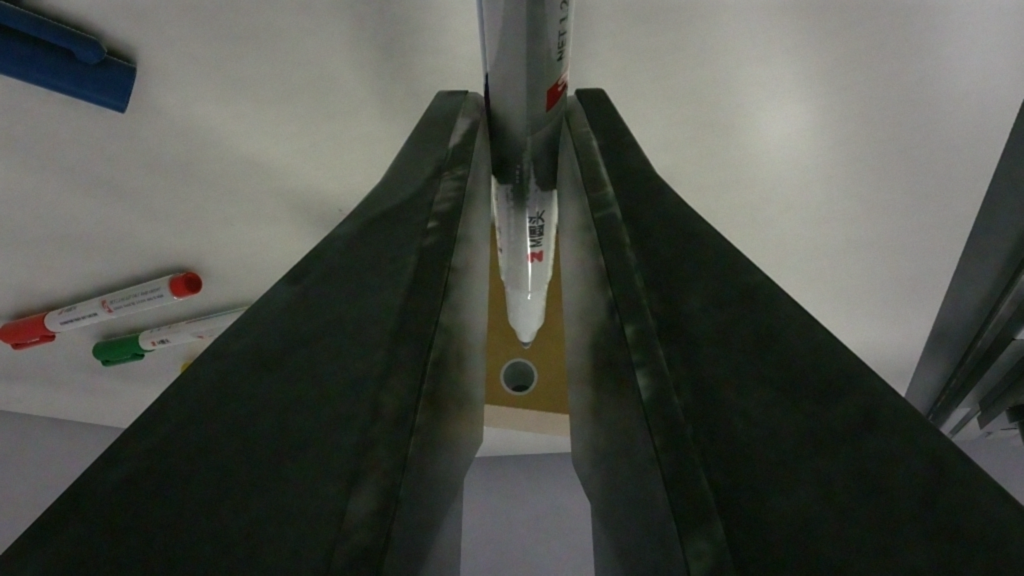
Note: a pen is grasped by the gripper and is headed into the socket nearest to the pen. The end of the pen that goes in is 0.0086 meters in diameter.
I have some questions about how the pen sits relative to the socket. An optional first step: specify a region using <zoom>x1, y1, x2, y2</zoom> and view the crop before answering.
<zoom>470, 290, 600, 420</zoom>
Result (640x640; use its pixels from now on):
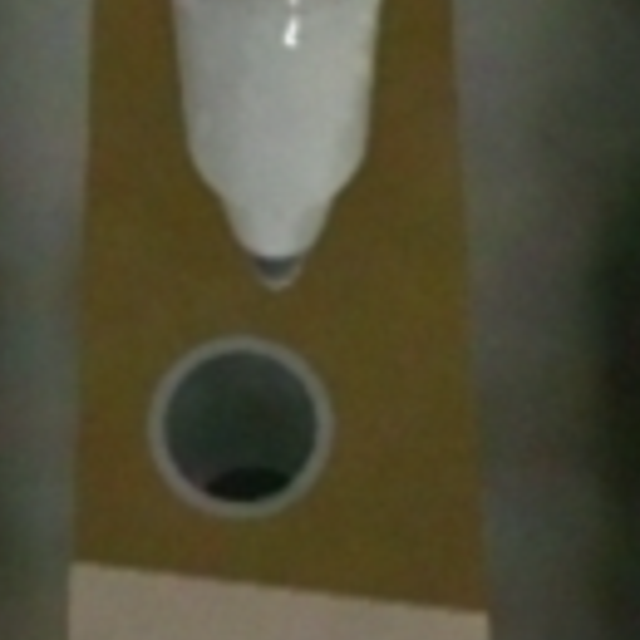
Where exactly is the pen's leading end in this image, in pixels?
(277, 274)
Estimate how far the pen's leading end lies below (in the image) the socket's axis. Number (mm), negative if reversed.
0.0
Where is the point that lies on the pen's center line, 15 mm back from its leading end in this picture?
(276, 142)
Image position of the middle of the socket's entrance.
(240, 426)
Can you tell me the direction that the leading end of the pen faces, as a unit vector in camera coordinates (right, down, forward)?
[0.02, 0.48, 0.87]
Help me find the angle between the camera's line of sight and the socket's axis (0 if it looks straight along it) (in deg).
14
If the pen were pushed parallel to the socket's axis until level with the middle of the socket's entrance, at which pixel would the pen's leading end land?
(285, 425)
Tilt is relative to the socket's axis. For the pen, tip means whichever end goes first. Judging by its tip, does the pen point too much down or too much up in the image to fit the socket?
down
